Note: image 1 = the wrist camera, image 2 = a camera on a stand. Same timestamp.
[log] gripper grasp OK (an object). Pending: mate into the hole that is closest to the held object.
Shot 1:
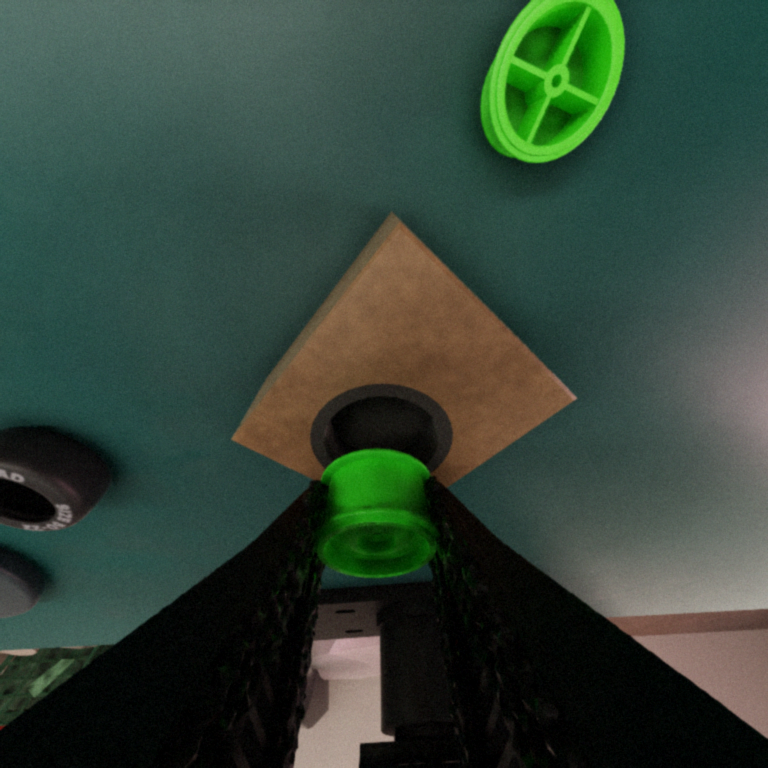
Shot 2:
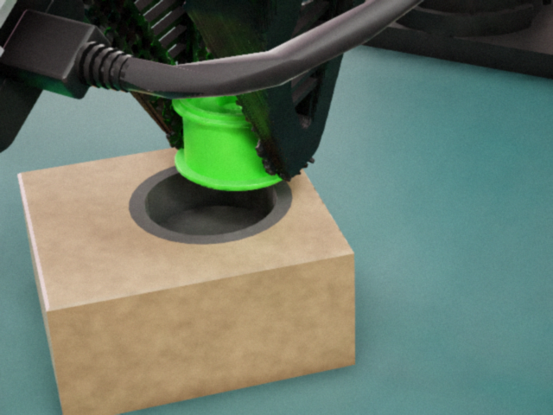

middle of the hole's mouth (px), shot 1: [381, 442]
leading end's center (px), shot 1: [376, 481]
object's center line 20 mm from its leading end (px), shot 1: [376, 546]
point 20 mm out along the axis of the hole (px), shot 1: [383, 497]
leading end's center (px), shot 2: [237, 165]
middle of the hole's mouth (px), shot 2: [210, 199]
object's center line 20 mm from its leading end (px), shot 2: [236, 98]
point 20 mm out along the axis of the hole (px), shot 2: [205, 134]
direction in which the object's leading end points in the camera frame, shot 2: [0.01, 0.88, 0.48]
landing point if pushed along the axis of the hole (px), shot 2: [238, 184]
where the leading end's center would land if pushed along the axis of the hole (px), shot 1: [376, 466]

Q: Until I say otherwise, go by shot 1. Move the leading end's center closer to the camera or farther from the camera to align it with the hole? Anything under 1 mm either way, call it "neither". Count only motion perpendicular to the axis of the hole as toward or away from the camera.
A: closer

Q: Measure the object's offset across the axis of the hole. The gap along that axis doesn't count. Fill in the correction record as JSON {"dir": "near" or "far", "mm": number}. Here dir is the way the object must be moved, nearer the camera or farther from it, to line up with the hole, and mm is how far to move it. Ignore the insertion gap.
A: {"dir": "near", "mm": 10.7}

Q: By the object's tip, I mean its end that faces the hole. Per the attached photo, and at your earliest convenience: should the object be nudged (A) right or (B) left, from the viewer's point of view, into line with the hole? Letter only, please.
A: A

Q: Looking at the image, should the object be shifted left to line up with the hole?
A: No

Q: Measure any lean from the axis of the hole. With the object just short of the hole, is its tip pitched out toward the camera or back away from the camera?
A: Out toward the camera

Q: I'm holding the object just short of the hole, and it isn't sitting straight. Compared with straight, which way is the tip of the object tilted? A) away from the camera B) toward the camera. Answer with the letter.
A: B
